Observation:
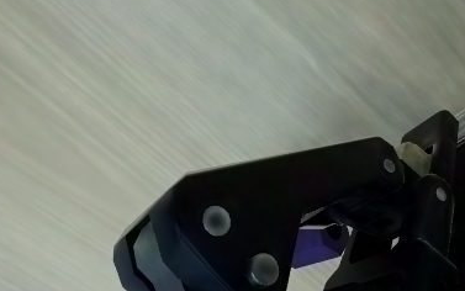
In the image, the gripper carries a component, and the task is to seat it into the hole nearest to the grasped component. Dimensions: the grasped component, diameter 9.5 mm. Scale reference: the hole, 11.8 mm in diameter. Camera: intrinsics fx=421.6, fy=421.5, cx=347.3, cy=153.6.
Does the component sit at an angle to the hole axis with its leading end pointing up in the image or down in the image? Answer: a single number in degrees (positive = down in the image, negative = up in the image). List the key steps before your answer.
Leading end at (335, 215)
10 mm back along its center line: (352, 204)
If it were straight, that would be at (355, 209)
The difference has a component of 5.8 px up in the image
At about 2.47 px/mm, that's 5.8 / 2.47 = 2.3 mm
Its rear end leans asin(2.3 / 10) = 13° that way, so its leading end points down in the image
Final answer: 13
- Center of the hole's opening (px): (333, 226)
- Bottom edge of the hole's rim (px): (337, 240)
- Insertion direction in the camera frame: [-0.82, 0.33, 0.46]
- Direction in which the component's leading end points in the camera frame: [-0.69, 0.54, 0.47]
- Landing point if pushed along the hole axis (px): (332, 217)
